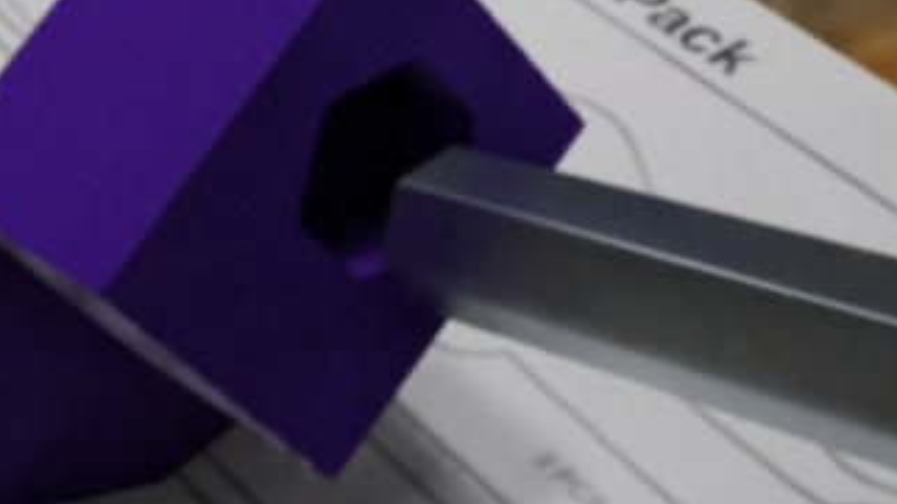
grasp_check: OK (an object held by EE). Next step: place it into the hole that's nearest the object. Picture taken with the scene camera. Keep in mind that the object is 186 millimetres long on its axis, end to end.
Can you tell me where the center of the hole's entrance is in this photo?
[389, 168]
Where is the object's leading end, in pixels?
[440, 228]
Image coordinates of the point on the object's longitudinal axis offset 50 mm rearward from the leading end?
[819, 341]
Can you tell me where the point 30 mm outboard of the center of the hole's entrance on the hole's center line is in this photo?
[581, 256]
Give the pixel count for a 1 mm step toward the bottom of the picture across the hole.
9.4
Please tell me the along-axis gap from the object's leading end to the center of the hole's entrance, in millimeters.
5 mm
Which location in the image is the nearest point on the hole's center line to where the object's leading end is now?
[416, 181]
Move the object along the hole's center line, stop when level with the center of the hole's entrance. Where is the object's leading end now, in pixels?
[413, 215]
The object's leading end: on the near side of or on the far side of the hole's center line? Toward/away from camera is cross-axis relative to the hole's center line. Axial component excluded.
far side
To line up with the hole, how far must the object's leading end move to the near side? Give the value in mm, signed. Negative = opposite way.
6
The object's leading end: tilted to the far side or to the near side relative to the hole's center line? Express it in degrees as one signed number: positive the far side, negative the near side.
-1
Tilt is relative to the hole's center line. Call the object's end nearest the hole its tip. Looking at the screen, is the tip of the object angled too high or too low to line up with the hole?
Too low
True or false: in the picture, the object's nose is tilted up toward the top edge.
False
